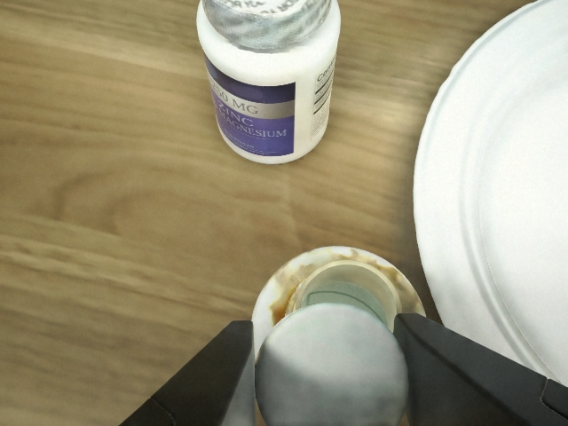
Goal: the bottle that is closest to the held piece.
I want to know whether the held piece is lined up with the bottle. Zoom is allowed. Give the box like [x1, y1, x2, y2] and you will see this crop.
[190, 106, 510, 426]
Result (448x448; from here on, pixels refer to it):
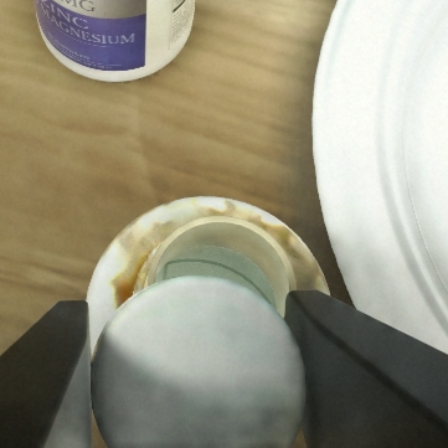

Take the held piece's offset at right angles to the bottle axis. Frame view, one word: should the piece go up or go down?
up

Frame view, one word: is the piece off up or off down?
down

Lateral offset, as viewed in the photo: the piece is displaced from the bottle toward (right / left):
Left

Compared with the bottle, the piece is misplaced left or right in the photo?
Left

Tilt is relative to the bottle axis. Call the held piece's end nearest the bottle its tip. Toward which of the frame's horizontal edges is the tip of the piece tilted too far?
Toward the top edge

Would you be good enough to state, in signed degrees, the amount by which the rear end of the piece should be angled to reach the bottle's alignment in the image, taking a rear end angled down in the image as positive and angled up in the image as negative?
-10°
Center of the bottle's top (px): (221, 286)
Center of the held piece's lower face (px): (191, 380)
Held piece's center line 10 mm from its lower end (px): (198, 385)
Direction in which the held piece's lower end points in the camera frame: [-0.02, 0.21, 0.98]
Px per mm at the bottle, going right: 6.9
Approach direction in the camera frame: [0.01, 0.38, 0.93]

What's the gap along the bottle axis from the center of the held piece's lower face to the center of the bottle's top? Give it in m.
Unclear from nearly end-on: about 0.000 to 0.008 m. A look from the side would help.
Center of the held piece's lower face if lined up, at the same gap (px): (224, 280)
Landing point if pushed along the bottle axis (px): (189, 383)
